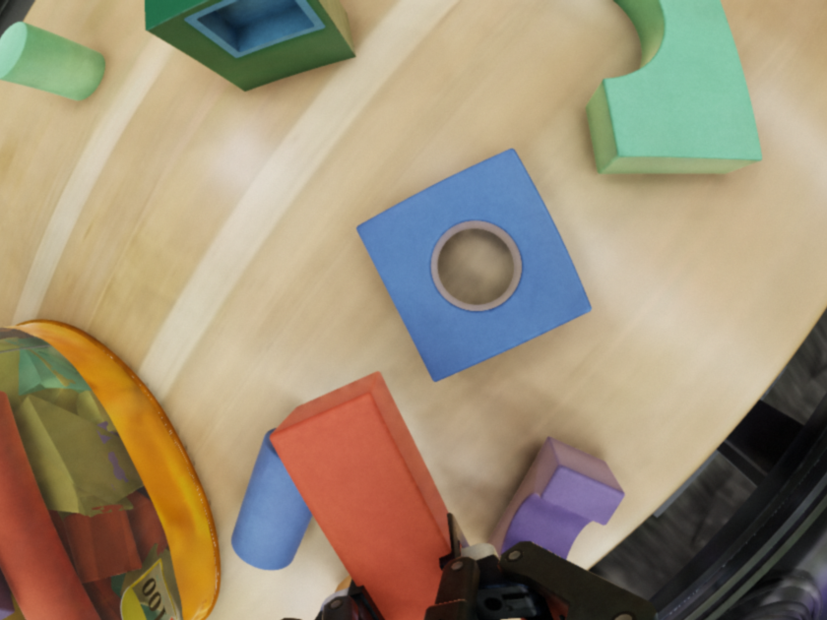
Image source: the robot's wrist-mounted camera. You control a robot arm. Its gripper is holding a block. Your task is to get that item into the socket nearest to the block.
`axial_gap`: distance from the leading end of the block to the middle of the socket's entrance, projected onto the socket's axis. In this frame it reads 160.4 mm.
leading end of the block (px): (327, 400)
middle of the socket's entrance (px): (258, 21)
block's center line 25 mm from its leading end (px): (358, 461)
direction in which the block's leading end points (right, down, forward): [-0.43, -0.89, -0.14]
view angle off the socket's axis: 56 deg
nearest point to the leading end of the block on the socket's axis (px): (320, 389)
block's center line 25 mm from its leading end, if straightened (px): (340, 465)
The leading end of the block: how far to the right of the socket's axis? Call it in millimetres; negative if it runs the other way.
+1.7
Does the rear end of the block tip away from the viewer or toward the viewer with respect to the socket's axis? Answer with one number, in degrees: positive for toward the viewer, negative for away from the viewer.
+4
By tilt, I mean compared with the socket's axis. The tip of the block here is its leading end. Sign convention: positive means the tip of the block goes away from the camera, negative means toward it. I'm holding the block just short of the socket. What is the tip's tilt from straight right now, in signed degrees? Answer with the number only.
4
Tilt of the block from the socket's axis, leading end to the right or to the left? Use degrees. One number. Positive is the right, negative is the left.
-15
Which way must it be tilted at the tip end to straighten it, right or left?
right
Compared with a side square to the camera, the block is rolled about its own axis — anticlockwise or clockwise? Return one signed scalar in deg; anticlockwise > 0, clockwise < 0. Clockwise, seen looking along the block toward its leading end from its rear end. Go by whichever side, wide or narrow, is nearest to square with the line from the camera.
+16
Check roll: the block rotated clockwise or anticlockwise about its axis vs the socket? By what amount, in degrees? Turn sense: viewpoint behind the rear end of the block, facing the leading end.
8 deg clockwise
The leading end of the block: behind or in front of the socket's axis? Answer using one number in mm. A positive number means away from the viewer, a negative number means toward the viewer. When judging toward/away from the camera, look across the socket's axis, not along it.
-22.3
